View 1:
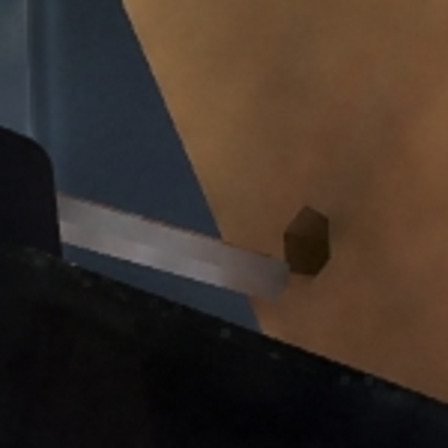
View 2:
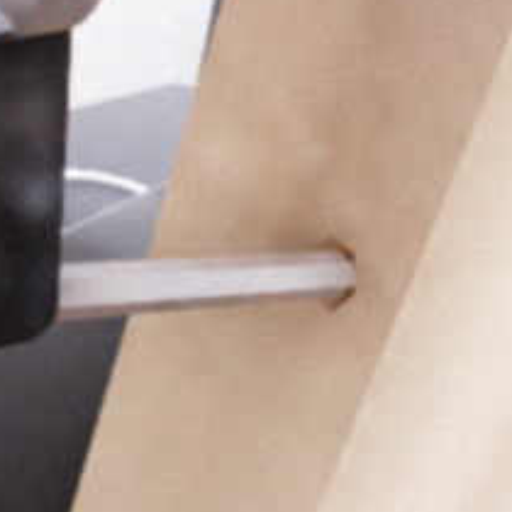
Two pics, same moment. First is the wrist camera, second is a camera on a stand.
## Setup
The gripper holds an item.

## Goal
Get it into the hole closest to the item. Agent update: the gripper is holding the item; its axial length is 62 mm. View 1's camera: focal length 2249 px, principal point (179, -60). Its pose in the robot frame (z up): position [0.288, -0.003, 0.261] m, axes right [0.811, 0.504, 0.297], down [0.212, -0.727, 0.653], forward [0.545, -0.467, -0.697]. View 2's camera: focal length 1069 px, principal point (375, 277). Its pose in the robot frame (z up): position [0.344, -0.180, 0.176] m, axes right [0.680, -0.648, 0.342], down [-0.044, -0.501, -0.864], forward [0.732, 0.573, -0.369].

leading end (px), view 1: (275, 279)
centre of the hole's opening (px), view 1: (306, 245)
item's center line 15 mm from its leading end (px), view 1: (148, 241)
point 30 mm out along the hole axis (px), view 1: (36, 197)
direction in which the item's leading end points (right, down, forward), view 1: [0.78, 0.31, 0.54]
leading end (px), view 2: (339, 274)
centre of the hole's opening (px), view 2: (330, 274)
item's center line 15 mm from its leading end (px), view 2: (205, 282)
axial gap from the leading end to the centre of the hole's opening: 2.4 mm
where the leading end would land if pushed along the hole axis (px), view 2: (357, 273)
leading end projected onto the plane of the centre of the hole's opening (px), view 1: (295, 282)
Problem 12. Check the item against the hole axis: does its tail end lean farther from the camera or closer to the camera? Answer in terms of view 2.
farther
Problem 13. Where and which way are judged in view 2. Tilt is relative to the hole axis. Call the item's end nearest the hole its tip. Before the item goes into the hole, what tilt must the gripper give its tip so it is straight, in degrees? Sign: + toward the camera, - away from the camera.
-6°
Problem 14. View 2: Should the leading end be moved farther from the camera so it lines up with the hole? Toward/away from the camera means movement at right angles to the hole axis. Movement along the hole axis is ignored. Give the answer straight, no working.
yes
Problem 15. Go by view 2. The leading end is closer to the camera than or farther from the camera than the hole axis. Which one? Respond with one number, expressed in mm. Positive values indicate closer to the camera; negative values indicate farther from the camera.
3.7
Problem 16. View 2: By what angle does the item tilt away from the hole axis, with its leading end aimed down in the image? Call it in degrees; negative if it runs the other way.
0
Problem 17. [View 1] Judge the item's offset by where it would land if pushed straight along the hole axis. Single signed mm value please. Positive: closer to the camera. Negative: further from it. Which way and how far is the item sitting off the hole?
-0.7
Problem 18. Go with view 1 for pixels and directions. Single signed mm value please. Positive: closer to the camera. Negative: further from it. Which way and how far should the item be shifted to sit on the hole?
0.7
